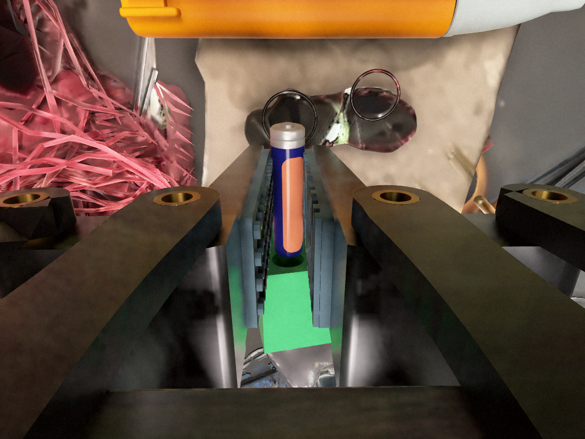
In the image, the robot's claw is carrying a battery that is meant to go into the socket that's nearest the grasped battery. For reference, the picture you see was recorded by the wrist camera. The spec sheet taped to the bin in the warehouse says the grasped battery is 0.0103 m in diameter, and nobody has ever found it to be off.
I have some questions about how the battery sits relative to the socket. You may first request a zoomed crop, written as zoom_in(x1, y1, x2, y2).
zoom_in(190, 150, 370, 330)
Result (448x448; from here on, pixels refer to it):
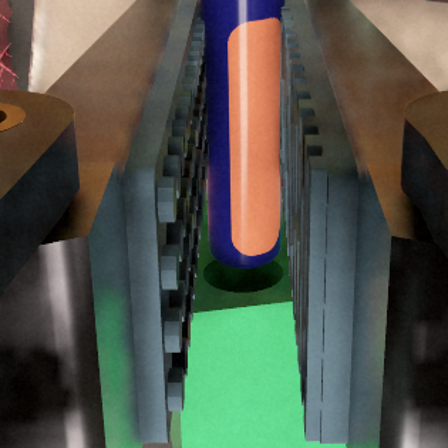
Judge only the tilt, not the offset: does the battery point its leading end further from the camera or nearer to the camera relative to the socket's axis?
further
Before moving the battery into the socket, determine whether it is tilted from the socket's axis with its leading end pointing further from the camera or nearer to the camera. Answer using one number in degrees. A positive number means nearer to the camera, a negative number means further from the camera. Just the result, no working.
-7.7
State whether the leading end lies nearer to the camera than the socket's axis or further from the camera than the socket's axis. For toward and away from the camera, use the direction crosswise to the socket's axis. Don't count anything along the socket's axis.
further
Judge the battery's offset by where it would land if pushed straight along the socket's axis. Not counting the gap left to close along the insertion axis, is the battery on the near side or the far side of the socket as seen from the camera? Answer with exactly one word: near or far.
far
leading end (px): (245, 249)
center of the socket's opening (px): (243, 272)
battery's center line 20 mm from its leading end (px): (243, 122)
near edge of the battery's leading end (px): (245, 270)
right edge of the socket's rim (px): (283, 272)
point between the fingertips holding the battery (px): (243, 85)
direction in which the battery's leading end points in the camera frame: [0.00, 0.87, 0.50]
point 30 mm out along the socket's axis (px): (240, 64)
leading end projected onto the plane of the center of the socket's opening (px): (245, 264)
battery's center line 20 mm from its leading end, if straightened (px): (243, 114)
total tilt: 7.7 degrees
